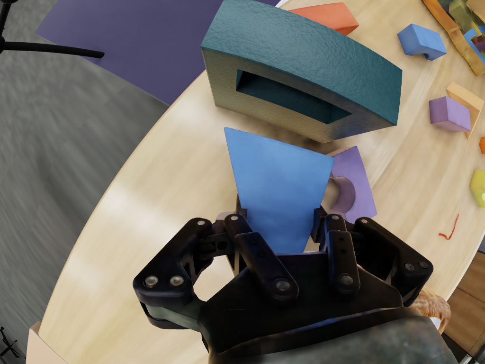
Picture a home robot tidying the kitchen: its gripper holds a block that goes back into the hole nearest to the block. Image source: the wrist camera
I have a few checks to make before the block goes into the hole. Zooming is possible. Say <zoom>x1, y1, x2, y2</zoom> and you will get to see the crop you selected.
<zoom>150, 10, 440, 300</zoom>
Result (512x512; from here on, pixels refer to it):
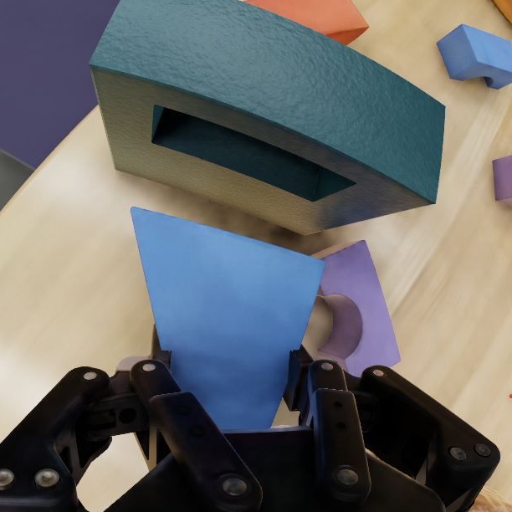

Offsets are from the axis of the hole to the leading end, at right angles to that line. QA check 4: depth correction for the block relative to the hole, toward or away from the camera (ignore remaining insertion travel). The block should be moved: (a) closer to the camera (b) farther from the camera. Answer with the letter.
a

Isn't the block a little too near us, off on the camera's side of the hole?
No

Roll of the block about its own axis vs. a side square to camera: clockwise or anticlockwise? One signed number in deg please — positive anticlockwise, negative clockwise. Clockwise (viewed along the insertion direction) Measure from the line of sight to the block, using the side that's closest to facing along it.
-10

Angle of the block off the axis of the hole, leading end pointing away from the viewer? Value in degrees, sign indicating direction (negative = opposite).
-8

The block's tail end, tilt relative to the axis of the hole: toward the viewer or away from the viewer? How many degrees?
8 degrees away

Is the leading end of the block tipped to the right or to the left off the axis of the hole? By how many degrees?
2 degrees left

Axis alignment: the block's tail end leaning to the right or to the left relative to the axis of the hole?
right

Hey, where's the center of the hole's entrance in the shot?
[247, 157]

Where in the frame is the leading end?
[224, 232]

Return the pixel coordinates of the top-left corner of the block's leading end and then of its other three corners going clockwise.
[130, 205], [327, 261], [293, 254], [136, 210]

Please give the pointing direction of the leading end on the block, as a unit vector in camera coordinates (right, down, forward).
[0.25, -0.95, -0.18]

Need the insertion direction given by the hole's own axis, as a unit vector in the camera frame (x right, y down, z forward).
[0.31, -0.95, -0.05]

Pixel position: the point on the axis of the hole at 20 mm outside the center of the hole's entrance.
[232, 205]

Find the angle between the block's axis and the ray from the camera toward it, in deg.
88

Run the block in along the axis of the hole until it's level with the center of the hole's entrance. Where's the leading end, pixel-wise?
[245, 166]

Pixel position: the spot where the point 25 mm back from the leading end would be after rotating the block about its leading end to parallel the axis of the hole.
[205, 292]

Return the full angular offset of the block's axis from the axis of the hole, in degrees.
8
